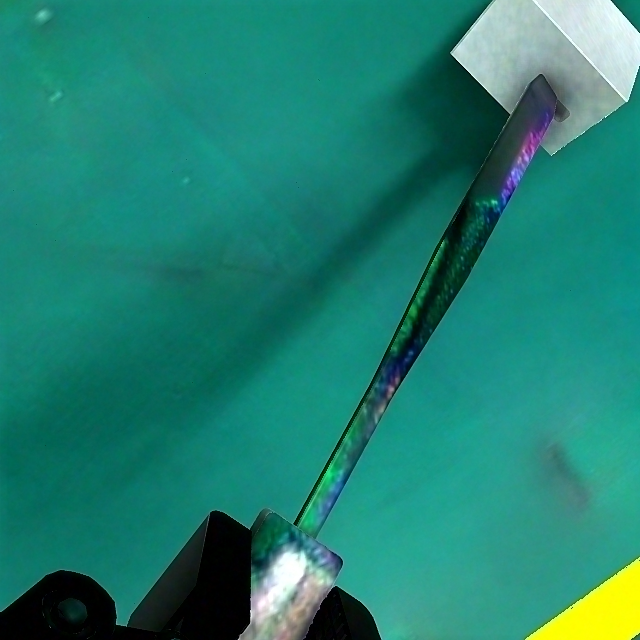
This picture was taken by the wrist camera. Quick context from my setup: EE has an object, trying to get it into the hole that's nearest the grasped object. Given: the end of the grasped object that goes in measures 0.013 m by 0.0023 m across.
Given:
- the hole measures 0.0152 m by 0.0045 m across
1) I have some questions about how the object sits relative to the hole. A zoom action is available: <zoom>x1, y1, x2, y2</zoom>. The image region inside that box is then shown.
<zoom>450, 10, 630, 190</zoom>
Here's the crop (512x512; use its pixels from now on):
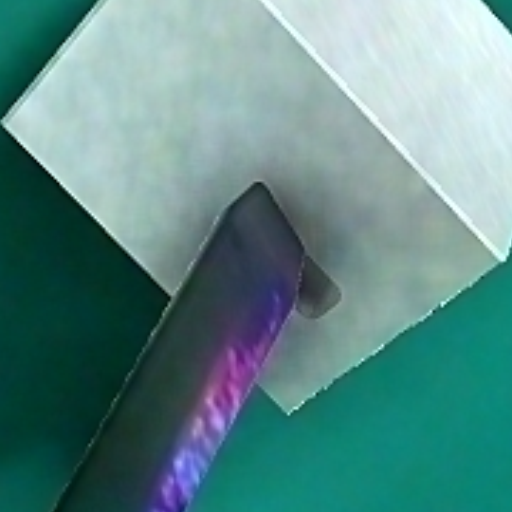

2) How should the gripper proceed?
Swing the object's rear end 4° toward the viewer, pivoting on its leading end. Roll it 11° anticlockwise, as seen from its rear end. Move the object 2.6 mm to the right and 4.3 mm away from the viewer. Then push it straight in.

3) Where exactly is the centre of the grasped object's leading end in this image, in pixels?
x=277, y=221

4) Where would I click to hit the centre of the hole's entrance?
x=282, y=262

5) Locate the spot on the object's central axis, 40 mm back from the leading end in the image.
x=158, y=440

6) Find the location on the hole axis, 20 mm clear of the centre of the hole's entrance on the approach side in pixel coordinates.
x=236, y=354

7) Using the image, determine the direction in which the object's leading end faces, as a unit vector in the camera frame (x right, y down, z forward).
[0.51, -0.75, 0.42]

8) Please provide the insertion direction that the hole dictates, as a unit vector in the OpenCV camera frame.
[0.50, -0.72, 0.48]

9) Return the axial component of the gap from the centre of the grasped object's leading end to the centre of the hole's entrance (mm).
1.1 mm

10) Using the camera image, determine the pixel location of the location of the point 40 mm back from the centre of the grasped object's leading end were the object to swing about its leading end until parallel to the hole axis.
x=173, y=418

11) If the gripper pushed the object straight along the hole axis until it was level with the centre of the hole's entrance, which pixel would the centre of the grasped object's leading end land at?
x=280, y=216

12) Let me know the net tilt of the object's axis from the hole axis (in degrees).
4°
